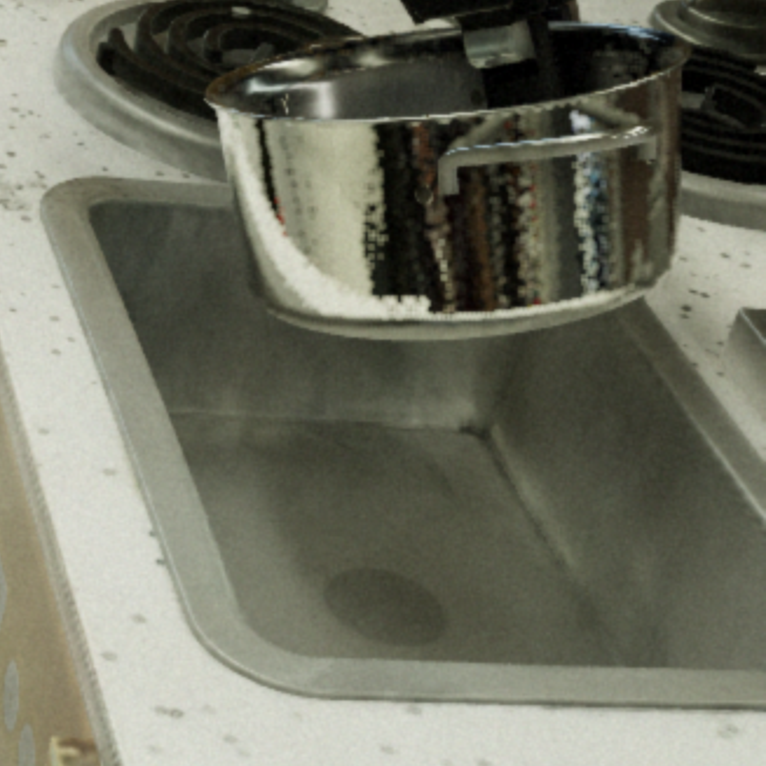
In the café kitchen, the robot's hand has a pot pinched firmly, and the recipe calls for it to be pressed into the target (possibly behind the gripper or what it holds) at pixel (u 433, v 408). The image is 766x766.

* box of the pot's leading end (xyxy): [274, 241, 655, 345]
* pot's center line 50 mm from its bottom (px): [447, 113]
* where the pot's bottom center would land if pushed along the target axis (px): [436, 378]
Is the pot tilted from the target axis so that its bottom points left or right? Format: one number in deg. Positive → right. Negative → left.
20
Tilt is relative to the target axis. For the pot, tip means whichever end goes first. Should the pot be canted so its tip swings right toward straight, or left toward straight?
Left
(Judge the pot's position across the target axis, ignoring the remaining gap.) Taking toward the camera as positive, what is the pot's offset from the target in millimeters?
-17.5 mm
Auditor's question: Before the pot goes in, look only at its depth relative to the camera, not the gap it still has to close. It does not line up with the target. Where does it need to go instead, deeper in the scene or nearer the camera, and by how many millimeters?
Nearer the camera, 17.5 mm
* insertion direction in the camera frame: [-0.16, 0.86, 0.48]
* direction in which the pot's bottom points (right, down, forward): [0.12, 0.96, 0.25]
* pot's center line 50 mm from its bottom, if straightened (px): [508, 128]
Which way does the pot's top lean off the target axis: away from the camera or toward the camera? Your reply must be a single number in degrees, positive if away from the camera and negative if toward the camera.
10
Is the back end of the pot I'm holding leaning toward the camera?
No.
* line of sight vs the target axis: 61 deg
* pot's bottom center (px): [461, 289]
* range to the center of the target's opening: 70.7 cm
